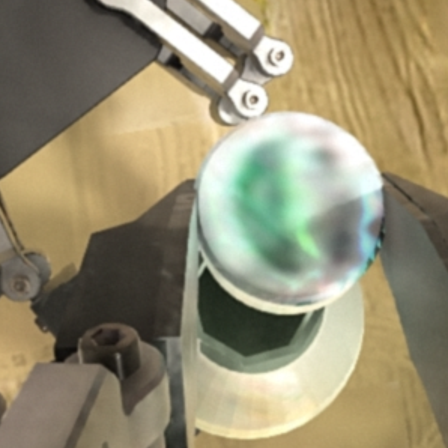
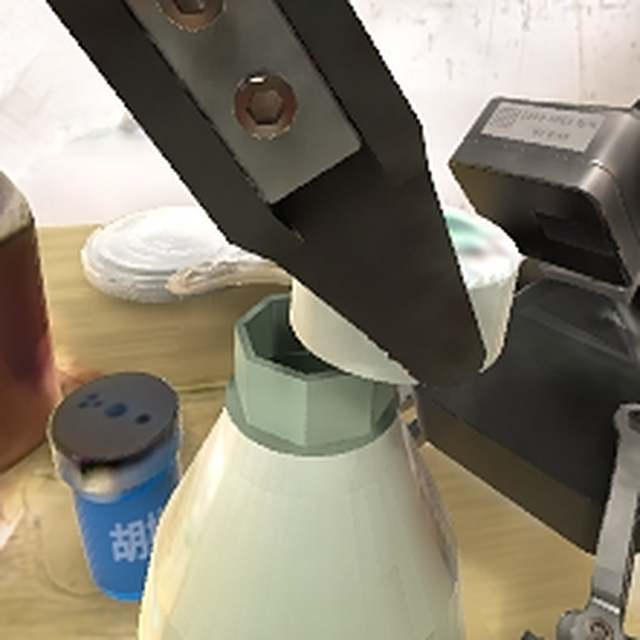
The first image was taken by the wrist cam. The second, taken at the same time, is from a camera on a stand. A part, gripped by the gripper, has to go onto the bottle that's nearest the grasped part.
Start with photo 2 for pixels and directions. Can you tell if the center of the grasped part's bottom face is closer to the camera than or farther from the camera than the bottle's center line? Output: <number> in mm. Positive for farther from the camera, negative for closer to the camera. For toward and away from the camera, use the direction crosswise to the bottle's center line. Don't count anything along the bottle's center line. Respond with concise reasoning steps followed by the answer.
Leading end at [394, 323], bottle at [315, 329]
Gap along the axis ≈ 4.0 mm
Pushed straight on, it lands at [393, 347]
Its miss has a component of 13.1 px closer to the camera
Scale that way ≈ 3.8 px/mm
Offset = 13.1 / 3.8 = 3.4 mm
Answer: -3.4

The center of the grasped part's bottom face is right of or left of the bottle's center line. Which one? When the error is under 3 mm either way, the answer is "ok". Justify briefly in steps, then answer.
Leading end at [394, 323], bottle at [315, 329]
Gap along the axis ≈ 4.0 mm
Pushed straight on, it lands at [393, 347]
Its miss has a component of 78.3 px right
Scale that way ≈ 6.66 px/mm
Offset = 78.3 / 6.66 = 11.8 mm
Answer: right

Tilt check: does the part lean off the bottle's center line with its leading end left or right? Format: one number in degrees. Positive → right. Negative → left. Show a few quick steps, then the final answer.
Leading end at [394, 323]
10 mm back along its center line: [403, 261]
If it were straight, that would be at [399, 261]
The difference has a component of 3.6 px right
At about 7.22 px/mm, that's 3.6 / 7.22 = 0.5 mm
Its tail end leans asin(0.5 / 10) = 3° that way, so its leading end points left
Answer: -3
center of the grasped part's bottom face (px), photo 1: [284, 224]
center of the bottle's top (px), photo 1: [254, 292]
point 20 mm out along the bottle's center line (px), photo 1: [262, 282]
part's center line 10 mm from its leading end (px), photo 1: [288, 211]
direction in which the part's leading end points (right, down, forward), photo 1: [0.00, 0.21, 0.98]
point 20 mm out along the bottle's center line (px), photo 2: [318, 208]
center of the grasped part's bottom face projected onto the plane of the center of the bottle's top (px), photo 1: [282, 228]

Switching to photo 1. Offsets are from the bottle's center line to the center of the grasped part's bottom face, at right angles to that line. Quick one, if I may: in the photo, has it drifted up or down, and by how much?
Up, 11.2 mm
